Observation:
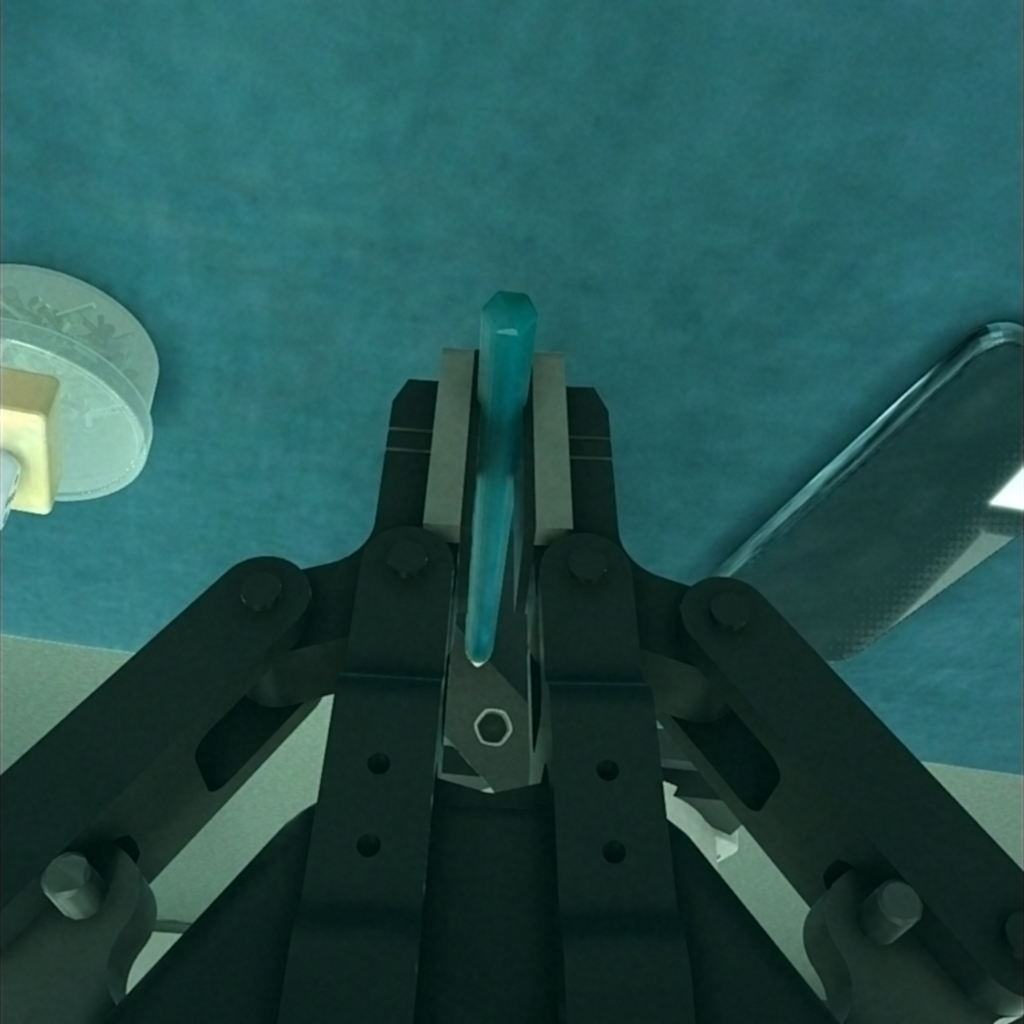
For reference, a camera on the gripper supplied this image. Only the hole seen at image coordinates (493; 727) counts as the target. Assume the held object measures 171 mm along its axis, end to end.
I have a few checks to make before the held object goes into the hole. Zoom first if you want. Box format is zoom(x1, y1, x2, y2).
zoom(350, 560, 570, 780)
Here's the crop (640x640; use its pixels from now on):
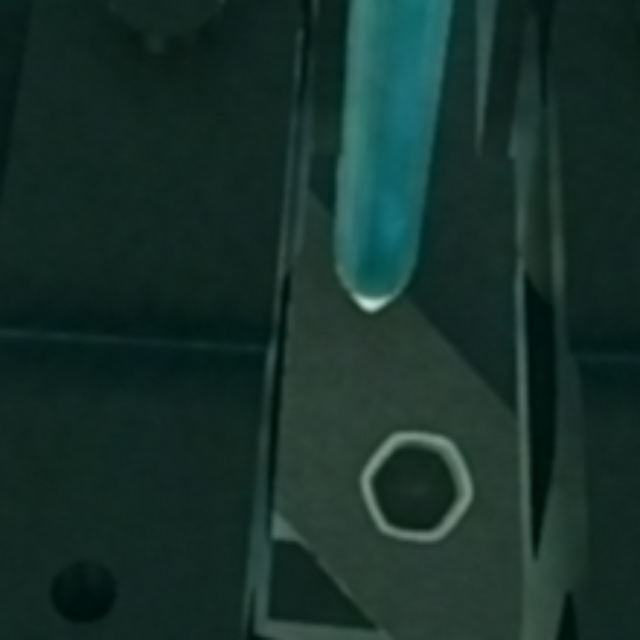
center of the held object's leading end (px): [370, 309]
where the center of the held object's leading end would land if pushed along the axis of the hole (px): [370, 311]
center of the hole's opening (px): [417, 486]

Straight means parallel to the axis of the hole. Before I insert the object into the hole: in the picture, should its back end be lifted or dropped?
Dropped

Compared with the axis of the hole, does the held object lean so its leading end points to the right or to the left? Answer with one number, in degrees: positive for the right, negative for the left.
-1

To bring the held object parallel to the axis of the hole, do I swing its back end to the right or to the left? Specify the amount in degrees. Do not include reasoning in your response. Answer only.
1 degree left
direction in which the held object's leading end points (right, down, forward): [-0.06, 0.41, 0.91]
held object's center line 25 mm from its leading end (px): [377, 233]

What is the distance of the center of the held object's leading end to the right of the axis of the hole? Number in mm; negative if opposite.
-5

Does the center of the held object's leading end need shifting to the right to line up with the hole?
yes
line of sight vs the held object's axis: 16 degrees

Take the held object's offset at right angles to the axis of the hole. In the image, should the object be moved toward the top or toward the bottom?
Bottom
